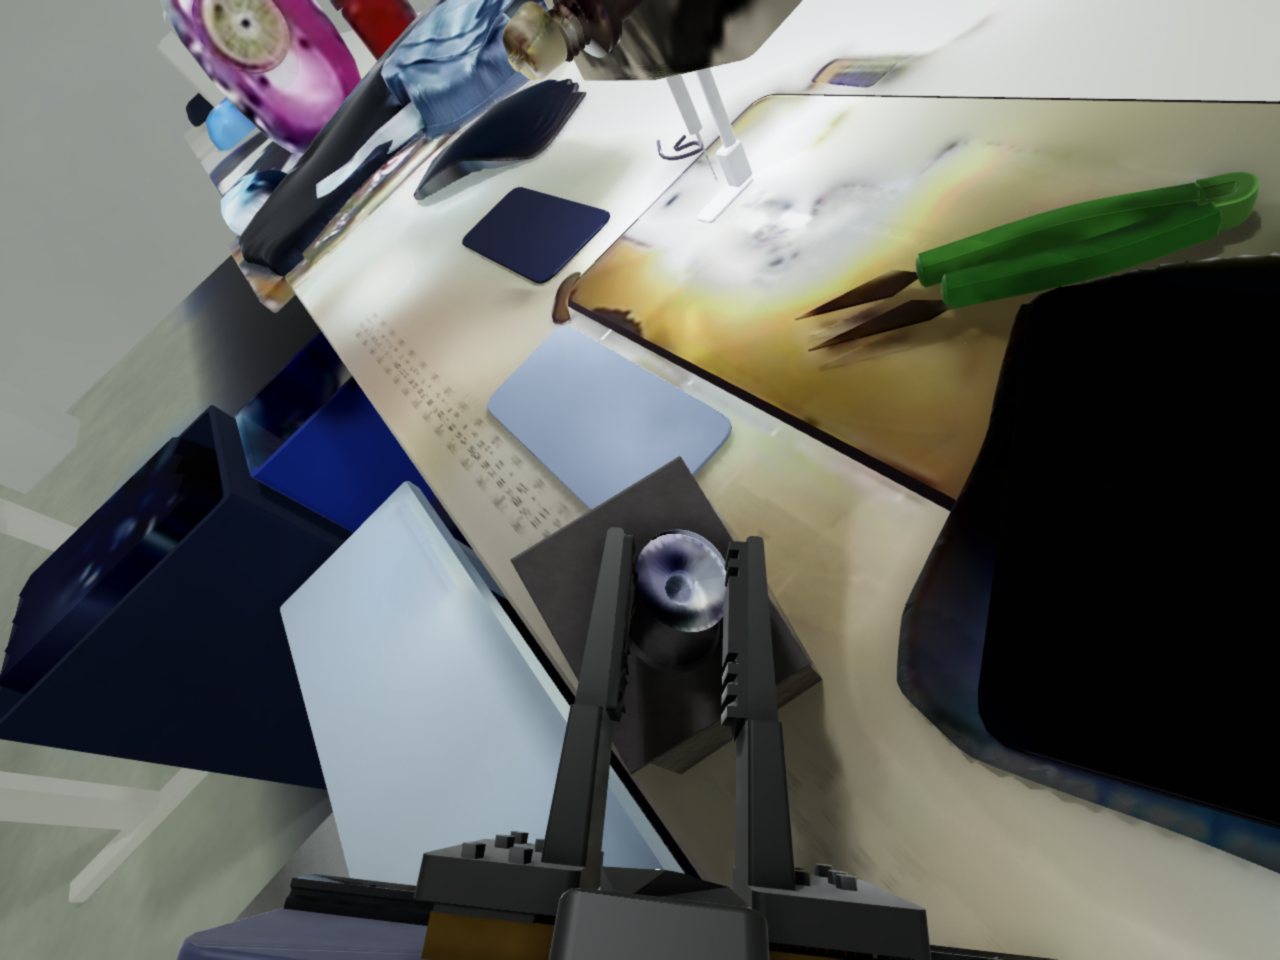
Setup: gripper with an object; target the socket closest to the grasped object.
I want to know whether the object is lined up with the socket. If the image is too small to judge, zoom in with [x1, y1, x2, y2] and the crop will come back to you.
[490, 460, 810, 780]
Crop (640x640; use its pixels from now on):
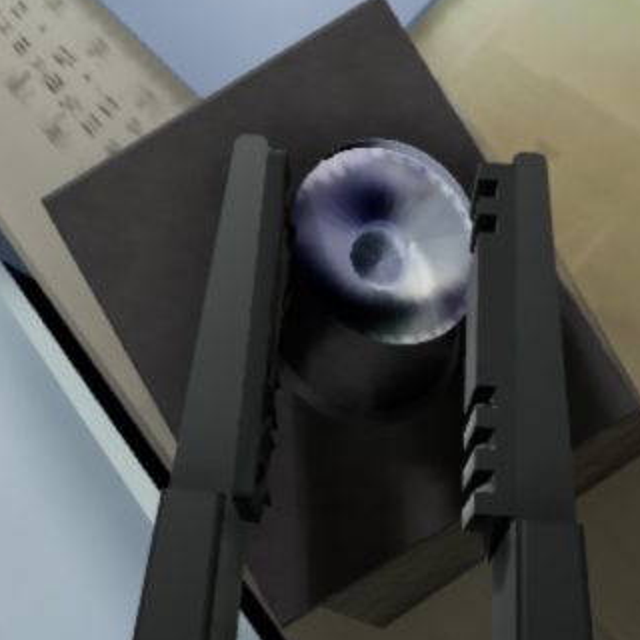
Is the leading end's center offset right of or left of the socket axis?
Right
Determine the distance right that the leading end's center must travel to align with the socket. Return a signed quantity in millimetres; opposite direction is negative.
-4.6
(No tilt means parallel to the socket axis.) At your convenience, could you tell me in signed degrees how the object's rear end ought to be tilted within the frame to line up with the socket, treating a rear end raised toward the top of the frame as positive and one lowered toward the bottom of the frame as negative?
+14.0°
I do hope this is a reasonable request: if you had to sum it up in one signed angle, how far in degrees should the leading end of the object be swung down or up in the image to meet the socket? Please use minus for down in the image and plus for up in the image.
-14.0°
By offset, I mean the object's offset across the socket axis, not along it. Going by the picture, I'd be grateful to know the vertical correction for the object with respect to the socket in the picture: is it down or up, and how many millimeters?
Down, 10.5 mm
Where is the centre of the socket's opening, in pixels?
[355, 312]
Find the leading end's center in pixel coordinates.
[390, 231]
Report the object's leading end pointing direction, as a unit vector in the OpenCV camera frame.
[0.10, -0.12, 0.99]
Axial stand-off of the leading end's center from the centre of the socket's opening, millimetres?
Can't tell exactly when looking along the axis: probably 0 to 8 mm. A side view would settle it.
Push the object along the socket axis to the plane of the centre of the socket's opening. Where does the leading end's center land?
[390, 229]
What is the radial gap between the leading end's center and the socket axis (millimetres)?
11.4 mm
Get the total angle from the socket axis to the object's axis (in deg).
14.1°
